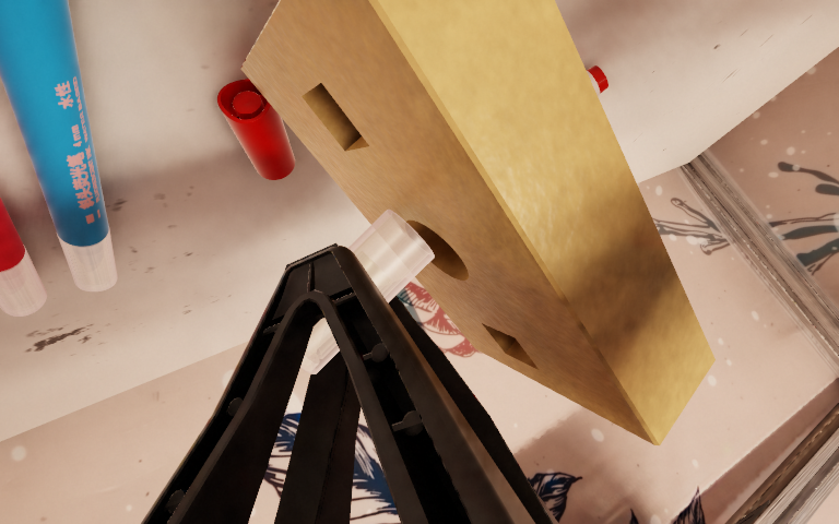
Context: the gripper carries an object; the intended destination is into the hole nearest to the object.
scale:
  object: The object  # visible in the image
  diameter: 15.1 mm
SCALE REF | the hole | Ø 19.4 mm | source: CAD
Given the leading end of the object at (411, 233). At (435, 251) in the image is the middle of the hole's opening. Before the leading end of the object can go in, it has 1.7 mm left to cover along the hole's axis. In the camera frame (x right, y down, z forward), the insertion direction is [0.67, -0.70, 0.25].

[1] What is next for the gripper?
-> Swing the object's back end 9.0 deg nearer to the camera, pivoting on its leading end. Move the object 6.9 mm to the right and 2.1 mm further from the camera. Then push it straight in.
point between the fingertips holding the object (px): (341, 283)
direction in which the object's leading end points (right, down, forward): [0.70, -0.70, 0.10]
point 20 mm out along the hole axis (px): (376, 314)
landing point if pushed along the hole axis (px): (416, 228)
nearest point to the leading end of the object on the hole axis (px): (431, 256)
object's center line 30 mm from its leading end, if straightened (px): (314, 332)
